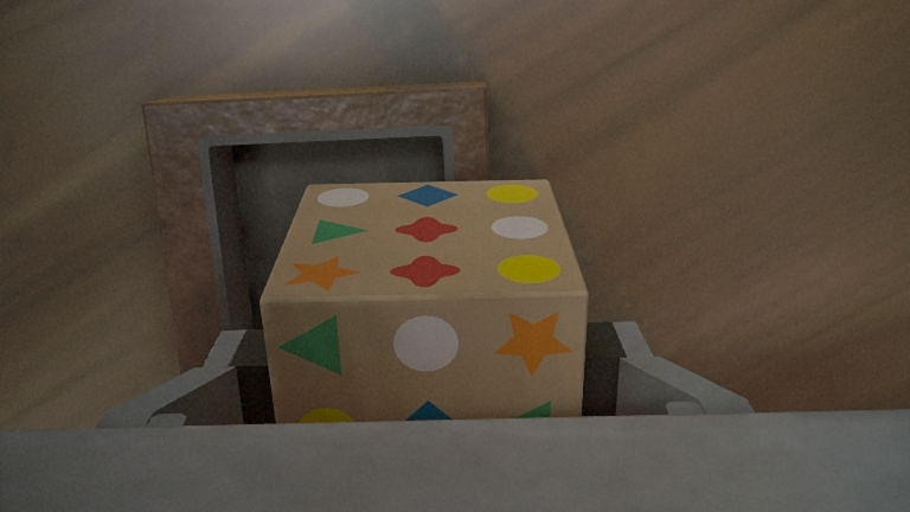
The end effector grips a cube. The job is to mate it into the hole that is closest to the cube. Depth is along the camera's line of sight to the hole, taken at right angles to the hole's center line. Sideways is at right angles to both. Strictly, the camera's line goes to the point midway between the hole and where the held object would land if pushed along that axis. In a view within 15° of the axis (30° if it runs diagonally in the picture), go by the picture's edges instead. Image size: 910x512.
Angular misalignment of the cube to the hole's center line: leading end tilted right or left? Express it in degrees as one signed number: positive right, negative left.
-7
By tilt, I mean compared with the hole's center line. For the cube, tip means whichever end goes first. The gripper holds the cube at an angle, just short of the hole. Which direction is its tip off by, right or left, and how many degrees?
Left, 7 degrees
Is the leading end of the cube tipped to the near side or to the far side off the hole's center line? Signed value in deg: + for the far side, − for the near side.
-9
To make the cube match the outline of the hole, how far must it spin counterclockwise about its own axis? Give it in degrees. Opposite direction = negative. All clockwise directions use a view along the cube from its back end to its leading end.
2
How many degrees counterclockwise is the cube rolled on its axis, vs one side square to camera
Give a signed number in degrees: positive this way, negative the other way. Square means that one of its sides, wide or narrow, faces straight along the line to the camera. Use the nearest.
2
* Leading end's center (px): [431, 288]
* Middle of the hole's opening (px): [334, 255]
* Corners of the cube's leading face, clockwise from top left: [307, 183], [549, 178], [541, 380], [327, 385]
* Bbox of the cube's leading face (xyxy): [307, 178, 549, 385]
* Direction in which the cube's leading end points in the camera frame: [-0.02, -0.43, 0.90]
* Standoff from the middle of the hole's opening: 8 mm
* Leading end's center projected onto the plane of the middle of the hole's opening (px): [433, 278]
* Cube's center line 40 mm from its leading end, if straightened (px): [418, 350]
